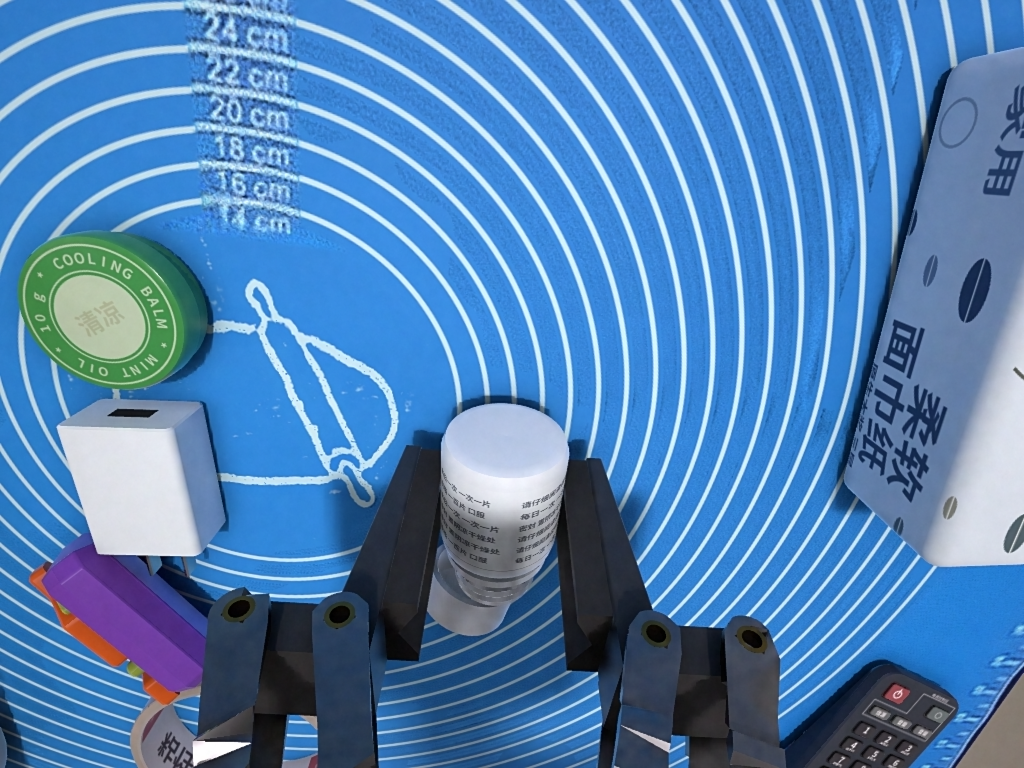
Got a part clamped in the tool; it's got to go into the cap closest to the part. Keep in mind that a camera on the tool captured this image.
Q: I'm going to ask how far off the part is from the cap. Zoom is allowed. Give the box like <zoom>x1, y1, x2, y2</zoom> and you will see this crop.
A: <zoom>430, 370, 740, 680</zoom>
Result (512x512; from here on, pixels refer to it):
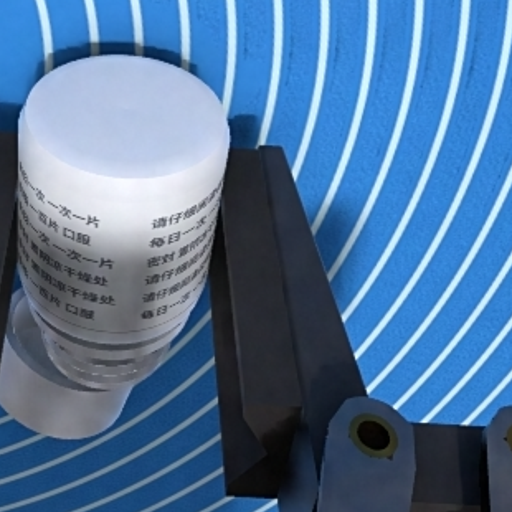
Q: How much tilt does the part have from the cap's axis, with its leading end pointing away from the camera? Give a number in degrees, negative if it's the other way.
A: 13
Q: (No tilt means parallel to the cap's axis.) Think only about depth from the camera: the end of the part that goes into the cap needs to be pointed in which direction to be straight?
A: Toward the camera
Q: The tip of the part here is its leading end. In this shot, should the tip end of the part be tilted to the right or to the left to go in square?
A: It should be tilted to the left.
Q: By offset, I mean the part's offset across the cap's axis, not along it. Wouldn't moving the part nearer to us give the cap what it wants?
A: No
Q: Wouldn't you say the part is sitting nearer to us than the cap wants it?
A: Yes
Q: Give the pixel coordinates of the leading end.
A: (106, 336)
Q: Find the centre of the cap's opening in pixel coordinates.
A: (75, 330)
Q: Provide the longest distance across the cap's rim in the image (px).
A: 129 px
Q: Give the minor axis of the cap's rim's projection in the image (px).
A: 89 px
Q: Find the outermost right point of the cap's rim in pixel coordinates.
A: (135, 357)
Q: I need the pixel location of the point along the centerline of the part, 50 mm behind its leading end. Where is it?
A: (123, 146)
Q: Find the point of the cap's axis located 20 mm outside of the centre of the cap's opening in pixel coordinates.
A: (106, 257)
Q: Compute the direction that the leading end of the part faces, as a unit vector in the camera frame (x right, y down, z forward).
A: [-0.08, 0.85, 0.52]
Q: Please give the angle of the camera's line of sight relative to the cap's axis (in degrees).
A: 49°
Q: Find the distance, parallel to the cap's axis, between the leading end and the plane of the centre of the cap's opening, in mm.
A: 6.7 mm
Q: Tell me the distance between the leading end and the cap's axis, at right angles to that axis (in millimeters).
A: 8.5 mm
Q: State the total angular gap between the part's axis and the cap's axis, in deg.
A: 18°
